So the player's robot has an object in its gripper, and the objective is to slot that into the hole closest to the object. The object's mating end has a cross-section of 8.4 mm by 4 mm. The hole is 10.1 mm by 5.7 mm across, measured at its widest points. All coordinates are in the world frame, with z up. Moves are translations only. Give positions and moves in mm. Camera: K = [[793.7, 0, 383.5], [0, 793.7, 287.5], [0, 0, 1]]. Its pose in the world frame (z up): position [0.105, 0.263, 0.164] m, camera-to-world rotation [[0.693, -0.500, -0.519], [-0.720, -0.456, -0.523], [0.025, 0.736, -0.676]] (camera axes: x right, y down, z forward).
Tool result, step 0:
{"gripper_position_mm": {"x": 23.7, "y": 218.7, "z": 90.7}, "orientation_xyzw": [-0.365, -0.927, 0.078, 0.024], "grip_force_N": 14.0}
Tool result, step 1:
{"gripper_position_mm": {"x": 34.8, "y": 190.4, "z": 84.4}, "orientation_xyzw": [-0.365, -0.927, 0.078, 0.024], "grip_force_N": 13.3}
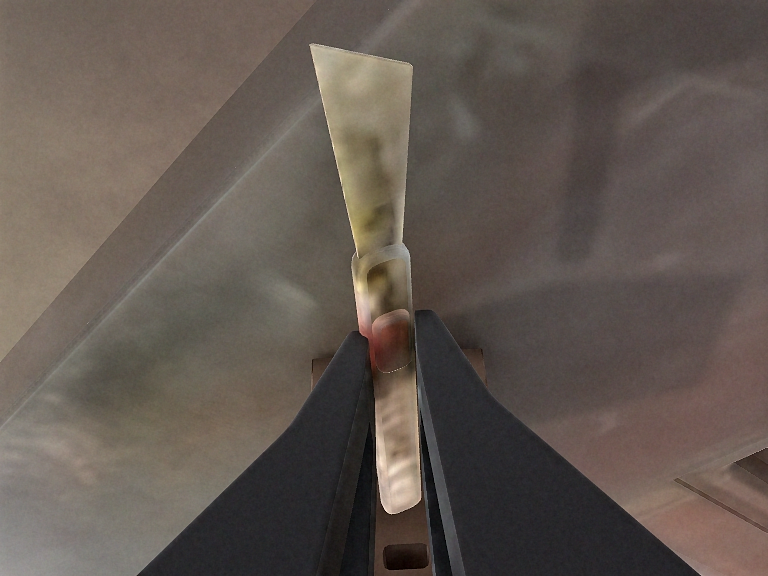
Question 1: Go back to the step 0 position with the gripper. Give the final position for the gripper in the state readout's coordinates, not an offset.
{"x": 23.7, "y": 218.7, "z": 90.7}
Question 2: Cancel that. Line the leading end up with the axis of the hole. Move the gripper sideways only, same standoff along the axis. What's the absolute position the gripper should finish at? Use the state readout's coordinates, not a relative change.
{"x": 34.9, "y": 190.3, "z": 89.9}
